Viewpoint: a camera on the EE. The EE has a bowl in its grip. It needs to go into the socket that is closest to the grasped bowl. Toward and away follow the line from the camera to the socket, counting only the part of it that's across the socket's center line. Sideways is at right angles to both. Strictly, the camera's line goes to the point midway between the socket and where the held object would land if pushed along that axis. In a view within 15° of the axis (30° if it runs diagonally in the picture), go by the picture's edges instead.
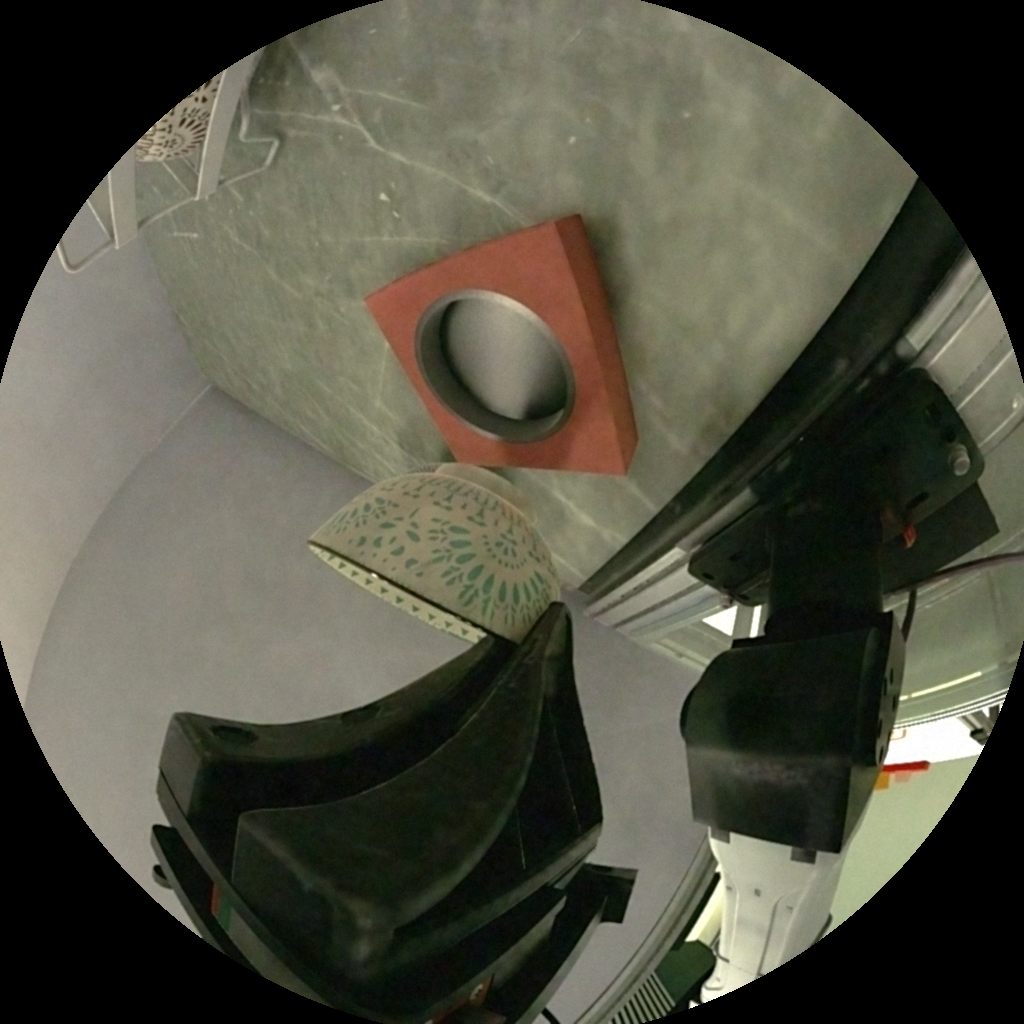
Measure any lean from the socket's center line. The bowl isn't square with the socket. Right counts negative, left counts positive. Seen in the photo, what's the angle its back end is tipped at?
-5.8°
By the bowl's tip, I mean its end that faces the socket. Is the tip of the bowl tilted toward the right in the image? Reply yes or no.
no
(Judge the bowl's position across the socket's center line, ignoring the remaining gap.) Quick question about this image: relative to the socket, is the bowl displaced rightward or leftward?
It's displaced rightward.
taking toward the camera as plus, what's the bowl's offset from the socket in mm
-25 mm
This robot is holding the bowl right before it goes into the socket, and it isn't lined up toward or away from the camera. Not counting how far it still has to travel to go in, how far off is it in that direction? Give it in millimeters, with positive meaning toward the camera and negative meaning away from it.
-25 mm
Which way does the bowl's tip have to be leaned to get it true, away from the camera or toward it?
Away
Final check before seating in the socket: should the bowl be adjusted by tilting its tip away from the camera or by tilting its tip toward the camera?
It should be adjusted by tilting its tip 4.1° away from the camera.
